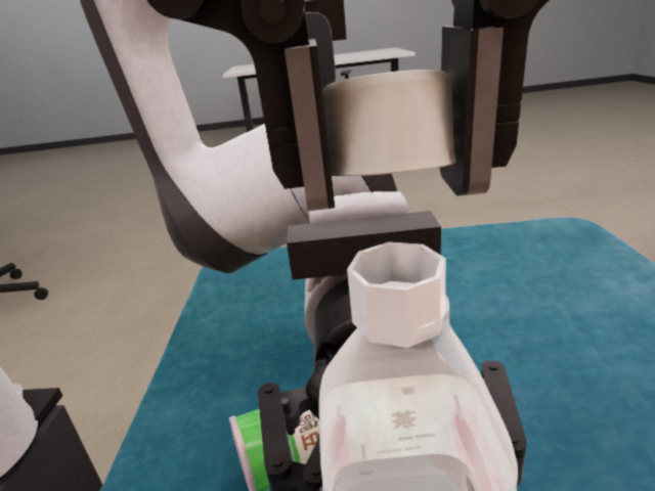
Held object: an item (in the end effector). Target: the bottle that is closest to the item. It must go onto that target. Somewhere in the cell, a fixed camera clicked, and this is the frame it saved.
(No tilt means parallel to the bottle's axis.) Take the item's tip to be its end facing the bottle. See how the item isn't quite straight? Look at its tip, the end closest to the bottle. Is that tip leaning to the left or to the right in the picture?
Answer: Right
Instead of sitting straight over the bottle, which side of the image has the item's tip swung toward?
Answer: Right
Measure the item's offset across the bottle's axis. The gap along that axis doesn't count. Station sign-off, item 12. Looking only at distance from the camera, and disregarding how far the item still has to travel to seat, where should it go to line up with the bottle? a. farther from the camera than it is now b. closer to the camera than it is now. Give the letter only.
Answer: b
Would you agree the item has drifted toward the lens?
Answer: No
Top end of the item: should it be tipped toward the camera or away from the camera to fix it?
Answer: toward
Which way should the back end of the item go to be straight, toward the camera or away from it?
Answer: Toward the camera, by 13°.
